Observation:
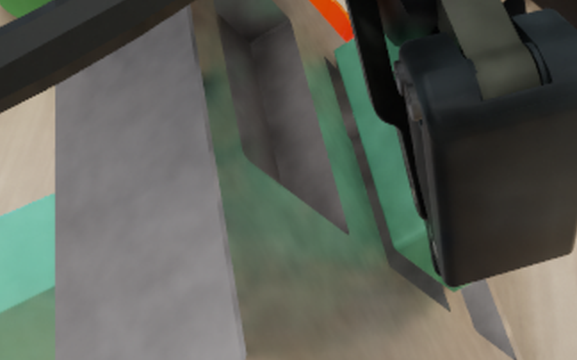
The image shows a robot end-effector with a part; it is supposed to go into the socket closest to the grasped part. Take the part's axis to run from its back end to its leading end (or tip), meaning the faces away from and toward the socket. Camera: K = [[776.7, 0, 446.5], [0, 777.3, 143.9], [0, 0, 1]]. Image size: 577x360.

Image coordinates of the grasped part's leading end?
x=390, y=168
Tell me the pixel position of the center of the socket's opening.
x=385, y=180
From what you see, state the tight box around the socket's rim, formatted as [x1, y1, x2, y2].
[323, 54, 451, 313]
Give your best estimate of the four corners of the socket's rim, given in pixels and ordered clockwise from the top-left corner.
x=323, y=54, x=384, y=120, x=451, y=313, x=386, y=264
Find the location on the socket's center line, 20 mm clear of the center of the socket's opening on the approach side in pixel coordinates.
x=443, y=148
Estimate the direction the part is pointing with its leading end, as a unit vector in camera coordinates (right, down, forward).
[-0.86, 0.48, 0.18]
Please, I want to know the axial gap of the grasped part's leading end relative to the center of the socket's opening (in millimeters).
1.8 mm
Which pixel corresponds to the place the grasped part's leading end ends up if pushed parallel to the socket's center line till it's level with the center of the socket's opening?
x=385, y=171
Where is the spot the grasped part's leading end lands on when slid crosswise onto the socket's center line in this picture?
x=390, y=177
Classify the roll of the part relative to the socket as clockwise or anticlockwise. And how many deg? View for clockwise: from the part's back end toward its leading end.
anticlockwise, 1°
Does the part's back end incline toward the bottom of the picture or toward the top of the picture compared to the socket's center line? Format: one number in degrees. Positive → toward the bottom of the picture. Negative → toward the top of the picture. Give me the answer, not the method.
-1
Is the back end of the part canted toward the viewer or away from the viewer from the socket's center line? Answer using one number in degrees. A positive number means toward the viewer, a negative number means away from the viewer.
1
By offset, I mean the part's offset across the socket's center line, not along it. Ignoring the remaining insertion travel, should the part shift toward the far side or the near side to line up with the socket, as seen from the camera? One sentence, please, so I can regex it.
It should shift toward the near side.
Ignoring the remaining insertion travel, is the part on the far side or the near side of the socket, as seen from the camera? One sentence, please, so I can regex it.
It is on the far side.
